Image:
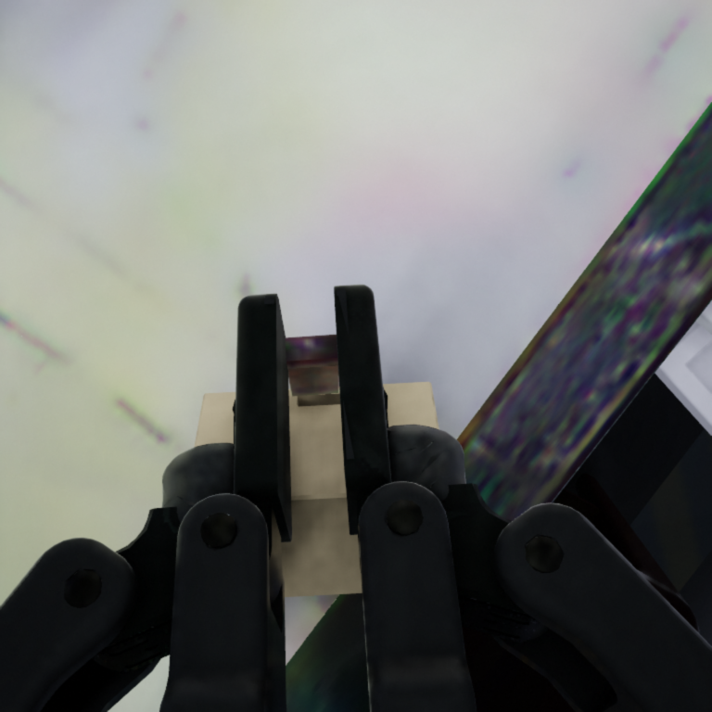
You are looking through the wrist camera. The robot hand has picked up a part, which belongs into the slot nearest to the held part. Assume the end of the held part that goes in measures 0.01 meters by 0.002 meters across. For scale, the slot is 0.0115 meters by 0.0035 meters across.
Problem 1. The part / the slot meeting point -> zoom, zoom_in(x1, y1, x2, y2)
zoom_in(240, 290, 410, 460)
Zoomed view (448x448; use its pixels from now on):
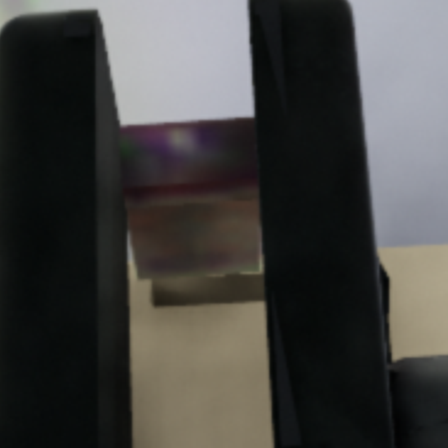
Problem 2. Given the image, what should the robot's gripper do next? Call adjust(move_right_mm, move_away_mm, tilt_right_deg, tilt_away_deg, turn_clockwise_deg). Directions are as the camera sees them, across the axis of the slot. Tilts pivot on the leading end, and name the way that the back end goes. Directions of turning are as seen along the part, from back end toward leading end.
adjust(1.7, 2.1, 0, 24, 3)
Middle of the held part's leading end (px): [198, 266]
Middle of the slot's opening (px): [221, 289]
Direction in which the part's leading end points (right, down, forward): [-0.01, 0.47, 0.88]
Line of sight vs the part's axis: 25°
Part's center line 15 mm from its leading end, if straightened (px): [183, 113]
